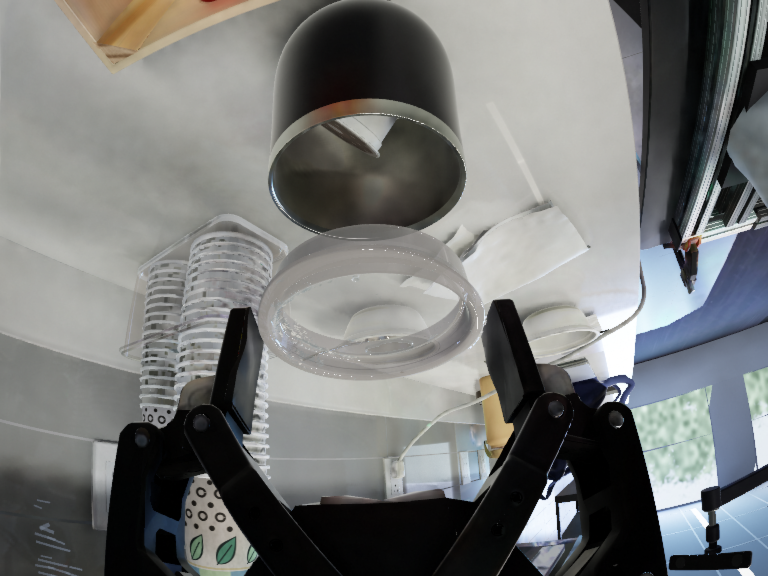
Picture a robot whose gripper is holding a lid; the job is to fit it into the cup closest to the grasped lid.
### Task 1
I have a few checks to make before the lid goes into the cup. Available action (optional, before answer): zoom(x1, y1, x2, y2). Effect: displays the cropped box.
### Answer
zoom(150, 0, 590, 440)
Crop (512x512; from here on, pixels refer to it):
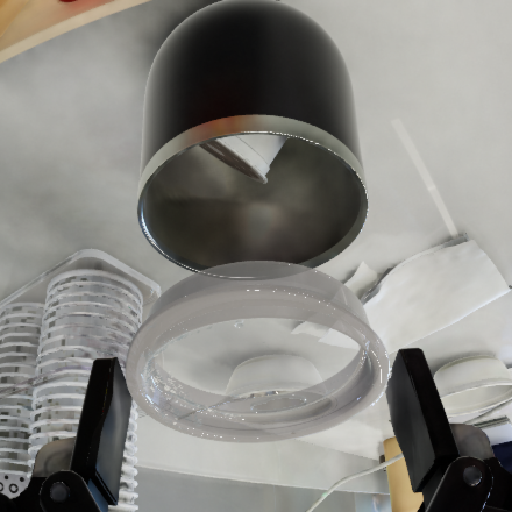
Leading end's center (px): [257, 342]
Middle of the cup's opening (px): [253, 220]
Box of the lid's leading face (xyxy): [144, 259, 368, 398]
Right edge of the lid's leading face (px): [369, 337]
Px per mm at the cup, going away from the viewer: 1.9
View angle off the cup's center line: 51 deg
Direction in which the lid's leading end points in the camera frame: [-0.06, -0.79, 0.61]
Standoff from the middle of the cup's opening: 40.0 mm
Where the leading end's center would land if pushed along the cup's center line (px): [253, 240]
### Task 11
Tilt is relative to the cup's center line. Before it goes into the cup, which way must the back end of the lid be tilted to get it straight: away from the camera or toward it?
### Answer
The back end must be tilted 12° away from the camera.
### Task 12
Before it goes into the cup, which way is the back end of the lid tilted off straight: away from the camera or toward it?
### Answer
The back end is tilted 12° toward the camera.
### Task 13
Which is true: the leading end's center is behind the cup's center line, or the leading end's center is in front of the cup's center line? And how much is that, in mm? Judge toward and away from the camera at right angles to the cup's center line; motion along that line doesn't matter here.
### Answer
11.8 mm behind
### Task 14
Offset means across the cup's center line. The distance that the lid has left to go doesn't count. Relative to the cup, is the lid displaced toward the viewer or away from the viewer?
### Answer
Away from the viewer
